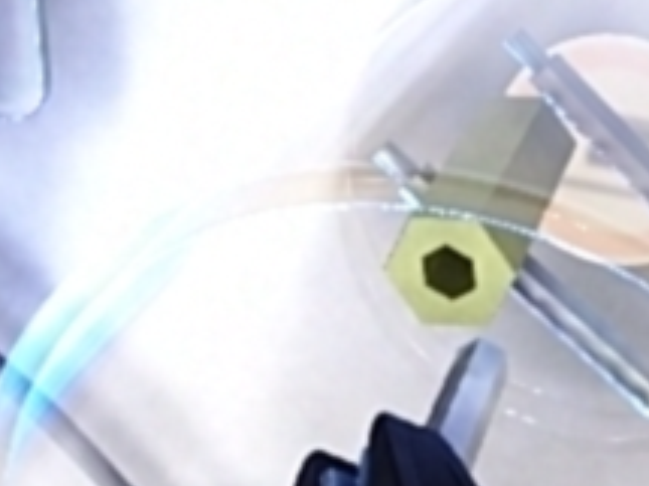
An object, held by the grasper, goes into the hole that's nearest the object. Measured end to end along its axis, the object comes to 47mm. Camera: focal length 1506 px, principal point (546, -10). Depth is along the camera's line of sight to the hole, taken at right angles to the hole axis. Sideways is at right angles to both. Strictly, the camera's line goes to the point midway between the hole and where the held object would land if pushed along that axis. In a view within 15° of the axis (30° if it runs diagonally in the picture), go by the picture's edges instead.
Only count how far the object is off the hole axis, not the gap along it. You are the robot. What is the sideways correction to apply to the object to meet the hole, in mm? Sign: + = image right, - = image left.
-7.3 mm
